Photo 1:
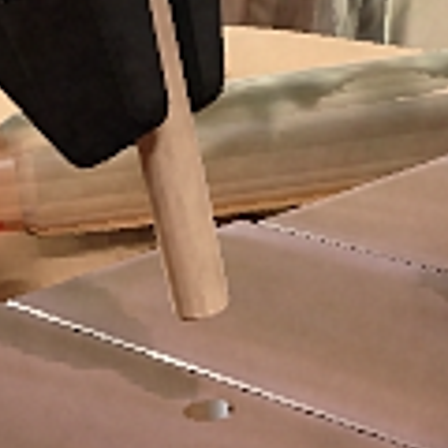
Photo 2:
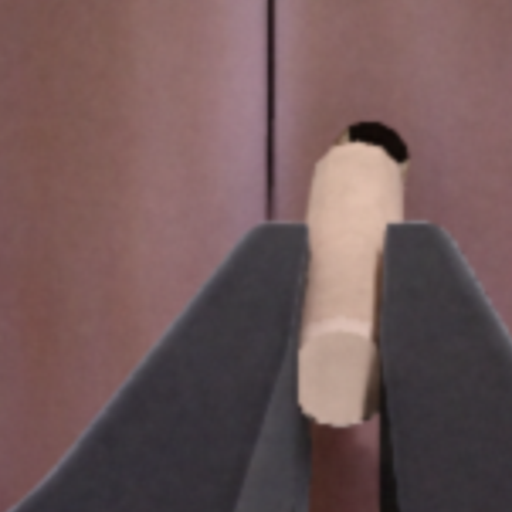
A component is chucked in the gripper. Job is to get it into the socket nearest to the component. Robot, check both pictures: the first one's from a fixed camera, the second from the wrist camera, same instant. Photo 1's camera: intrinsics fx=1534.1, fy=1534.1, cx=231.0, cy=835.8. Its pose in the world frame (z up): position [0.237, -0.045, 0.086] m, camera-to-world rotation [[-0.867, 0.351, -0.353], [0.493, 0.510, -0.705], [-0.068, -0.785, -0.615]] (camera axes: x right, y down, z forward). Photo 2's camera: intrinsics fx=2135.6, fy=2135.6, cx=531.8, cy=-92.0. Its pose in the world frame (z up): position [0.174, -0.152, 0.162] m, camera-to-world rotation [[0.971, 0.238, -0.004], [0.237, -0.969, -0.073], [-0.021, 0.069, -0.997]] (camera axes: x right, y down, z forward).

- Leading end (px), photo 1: (203, 312)
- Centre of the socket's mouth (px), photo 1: (208, 410)
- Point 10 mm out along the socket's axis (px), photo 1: (200, 314)
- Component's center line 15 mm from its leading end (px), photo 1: (169, 154)
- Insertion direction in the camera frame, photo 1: [0.07, 0.79, 0.62]
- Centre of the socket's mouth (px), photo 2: (368, 162)
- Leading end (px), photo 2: (357, 182)
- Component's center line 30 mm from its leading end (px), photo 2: (339, 377)
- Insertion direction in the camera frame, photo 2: [0.02, -0.07, 1.00]
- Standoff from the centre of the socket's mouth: 0.010 m
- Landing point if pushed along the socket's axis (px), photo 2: (373, 151)
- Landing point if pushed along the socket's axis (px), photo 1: (211, 413)
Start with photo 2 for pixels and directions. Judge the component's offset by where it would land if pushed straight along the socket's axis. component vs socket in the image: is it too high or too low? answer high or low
high
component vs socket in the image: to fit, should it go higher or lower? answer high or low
low
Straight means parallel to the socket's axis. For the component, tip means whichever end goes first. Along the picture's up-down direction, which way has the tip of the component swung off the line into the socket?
Upward
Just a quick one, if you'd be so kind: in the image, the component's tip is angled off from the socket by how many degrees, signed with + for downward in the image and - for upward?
-6°
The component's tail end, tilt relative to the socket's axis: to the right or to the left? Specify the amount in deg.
Right, 4 degrees
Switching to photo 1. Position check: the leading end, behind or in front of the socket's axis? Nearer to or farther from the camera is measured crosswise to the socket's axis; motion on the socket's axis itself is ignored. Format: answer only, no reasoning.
In front
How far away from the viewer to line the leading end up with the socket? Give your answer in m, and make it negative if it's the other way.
0.001
